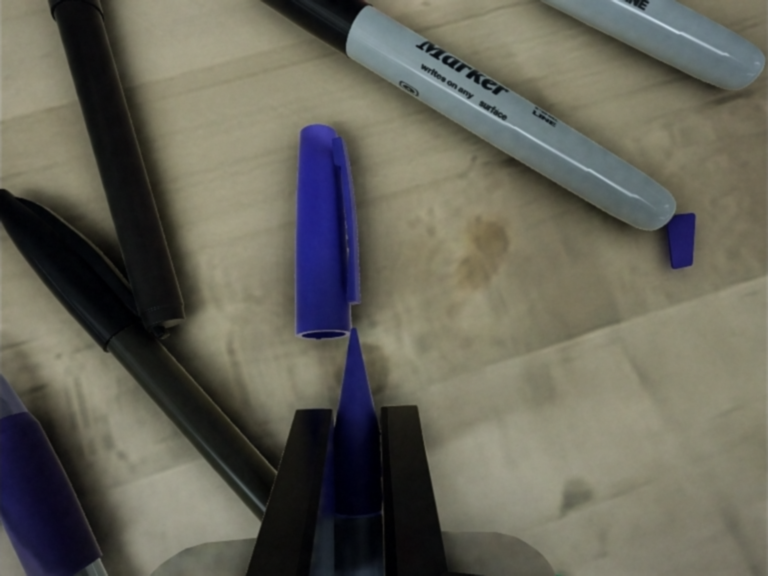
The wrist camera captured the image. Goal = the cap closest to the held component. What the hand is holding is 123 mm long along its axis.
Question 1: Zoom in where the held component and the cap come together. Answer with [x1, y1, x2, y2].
[260, 260, 480, 480]
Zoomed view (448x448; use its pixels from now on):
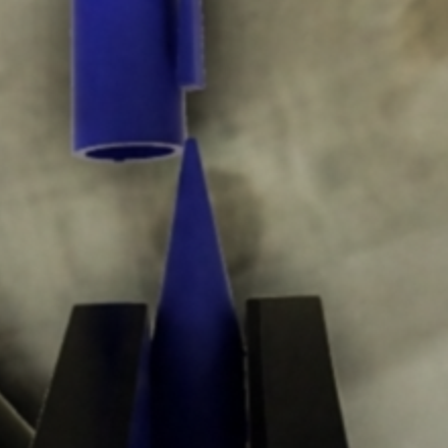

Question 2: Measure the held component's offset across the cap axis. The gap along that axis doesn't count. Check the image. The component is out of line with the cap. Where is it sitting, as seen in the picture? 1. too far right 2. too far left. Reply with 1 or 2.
1

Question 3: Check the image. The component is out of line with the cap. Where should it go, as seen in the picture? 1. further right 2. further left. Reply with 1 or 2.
2

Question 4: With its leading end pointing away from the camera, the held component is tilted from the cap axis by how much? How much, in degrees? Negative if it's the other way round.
0

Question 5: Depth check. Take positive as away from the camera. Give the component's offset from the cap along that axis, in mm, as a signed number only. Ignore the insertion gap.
-9

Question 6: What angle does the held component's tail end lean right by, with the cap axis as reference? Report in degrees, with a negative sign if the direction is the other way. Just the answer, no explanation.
-1

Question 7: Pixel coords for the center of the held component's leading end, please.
(190,138)

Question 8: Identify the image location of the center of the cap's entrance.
(130,152)

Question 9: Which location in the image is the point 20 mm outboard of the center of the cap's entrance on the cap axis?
(135,355)

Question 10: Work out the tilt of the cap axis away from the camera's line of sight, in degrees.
81°

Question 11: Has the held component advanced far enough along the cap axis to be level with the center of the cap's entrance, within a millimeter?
Yes

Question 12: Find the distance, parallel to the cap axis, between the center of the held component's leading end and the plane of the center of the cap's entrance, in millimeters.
0 mm

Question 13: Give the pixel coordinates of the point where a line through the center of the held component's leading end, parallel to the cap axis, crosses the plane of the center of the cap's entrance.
(190,133)

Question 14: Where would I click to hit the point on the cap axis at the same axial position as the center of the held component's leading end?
(130,156)
